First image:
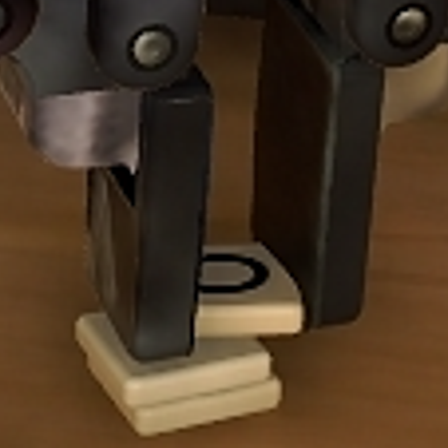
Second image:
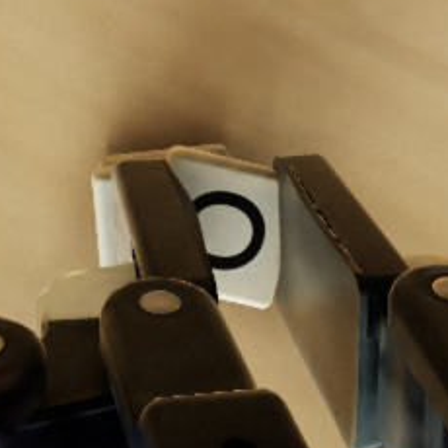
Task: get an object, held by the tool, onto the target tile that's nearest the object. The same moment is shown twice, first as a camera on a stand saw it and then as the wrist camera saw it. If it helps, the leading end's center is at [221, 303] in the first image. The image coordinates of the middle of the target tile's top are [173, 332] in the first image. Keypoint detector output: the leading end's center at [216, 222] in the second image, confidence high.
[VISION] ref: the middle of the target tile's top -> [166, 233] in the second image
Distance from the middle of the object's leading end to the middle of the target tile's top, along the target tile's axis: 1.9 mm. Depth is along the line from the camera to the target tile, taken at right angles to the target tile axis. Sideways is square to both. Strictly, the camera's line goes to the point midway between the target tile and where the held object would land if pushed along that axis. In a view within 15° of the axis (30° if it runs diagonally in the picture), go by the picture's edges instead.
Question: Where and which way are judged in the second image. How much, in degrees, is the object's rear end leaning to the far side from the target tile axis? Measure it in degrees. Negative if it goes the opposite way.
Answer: -1

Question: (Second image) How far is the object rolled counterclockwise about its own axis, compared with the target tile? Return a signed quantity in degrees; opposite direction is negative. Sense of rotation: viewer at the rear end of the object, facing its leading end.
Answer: -20

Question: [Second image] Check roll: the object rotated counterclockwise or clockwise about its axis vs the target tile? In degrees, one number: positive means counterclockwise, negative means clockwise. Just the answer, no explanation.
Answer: -20

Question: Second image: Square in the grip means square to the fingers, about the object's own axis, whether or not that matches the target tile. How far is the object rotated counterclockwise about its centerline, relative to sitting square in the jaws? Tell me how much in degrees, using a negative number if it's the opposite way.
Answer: -16

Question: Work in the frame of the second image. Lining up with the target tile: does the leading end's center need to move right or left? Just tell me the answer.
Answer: Left

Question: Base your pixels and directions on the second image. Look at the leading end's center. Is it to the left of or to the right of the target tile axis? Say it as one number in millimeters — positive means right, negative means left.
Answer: 6.8
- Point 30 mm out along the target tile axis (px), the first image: [177, 106]
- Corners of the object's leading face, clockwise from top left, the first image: [142, 271], [291, 268], [303, 337], [145, 341]
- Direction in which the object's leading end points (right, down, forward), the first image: [-0.06, 0.92, 0.38]
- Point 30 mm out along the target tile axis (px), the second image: [210, 319]
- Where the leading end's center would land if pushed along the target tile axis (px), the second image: [213, 217]
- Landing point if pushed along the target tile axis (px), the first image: [220, 317]
